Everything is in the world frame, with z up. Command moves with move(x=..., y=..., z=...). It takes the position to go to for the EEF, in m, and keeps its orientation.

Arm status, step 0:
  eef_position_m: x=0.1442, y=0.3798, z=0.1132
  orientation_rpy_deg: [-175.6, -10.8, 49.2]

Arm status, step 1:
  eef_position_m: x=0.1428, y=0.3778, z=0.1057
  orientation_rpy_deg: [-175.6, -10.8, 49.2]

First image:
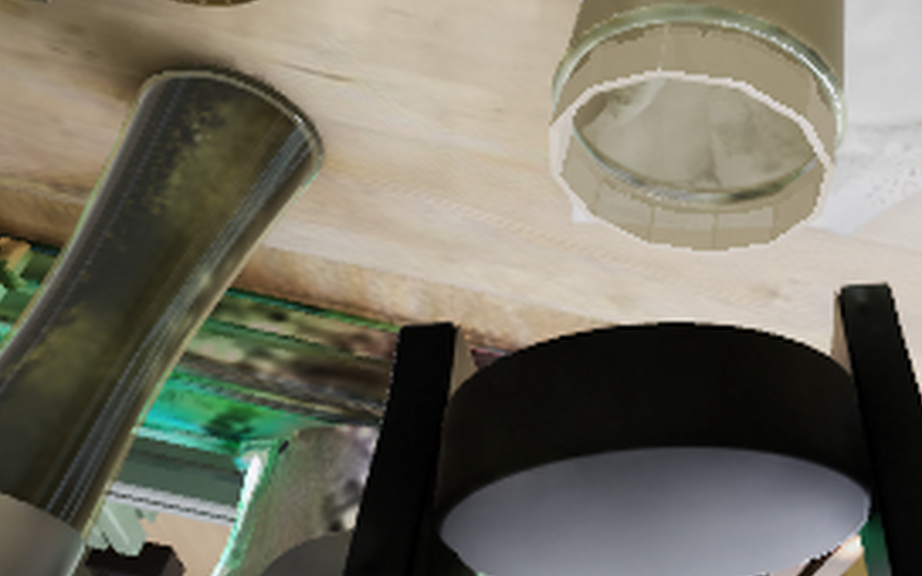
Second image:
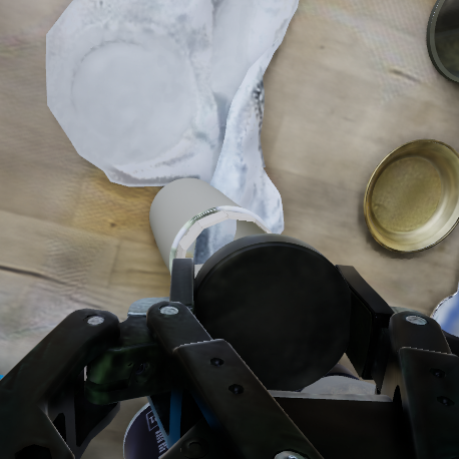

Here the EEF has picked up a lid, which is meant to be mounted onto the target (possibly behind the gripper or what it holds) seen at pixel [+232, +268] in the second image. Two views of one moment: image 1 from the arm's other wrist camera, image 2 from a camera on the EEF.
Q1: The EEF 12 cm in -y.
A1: move(x=0.1428, y=0.2578, z=0.1057)
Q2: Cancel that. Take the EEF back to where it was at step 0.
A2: move(x=0.1442, y=0.3798, z=0.1132)
